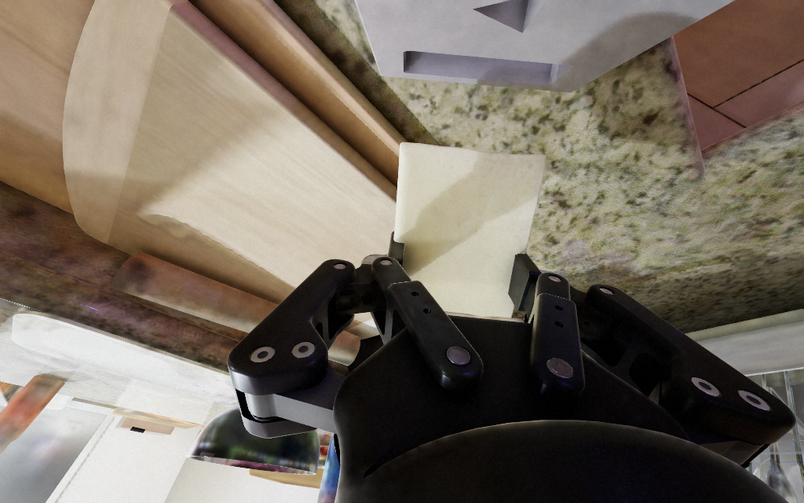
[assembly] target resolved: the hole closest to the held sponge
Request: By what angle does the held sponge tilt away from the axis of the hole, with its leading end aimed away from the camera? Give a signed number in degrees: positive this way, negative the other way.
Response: -1

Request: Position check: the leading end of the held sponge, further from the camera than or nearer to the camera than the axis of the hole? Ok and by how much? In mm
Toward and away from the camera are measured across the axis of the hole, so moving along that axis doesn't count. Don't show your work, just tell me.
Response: Further, 5.1 mm

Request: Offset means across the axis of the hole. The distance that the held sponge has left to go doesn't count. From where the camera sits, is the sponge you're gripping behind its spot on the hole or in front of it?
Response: Behind

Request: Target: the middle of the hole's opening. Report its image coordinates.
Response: (481, 69)

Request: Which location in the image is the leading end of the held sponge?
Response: (469, 149)

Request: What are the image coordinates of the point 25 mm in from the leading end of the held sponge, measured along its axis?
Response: (462, 199)

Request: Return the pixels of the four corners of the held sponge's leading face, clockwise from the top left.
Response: (400, 141), (548, 154), (529, 157), (402, 146)

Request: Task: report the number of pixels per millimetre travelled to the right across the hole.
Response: 2.2

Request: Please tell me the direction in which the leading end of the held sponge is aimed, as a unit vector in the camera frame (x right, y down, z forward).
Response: [0.09, -0.96, -0.27]

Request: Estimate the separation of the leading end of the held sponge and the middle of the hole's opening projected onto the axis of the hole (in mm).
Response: 34.4 mm

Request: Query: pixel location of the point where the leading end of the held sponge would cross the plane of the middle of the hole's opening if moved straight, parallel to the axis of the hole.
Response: (480, 73)

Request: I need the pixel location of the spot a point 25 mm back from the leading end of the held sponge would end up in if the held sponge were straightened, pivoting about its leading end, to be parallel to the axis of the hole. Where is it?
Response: (462, 199)
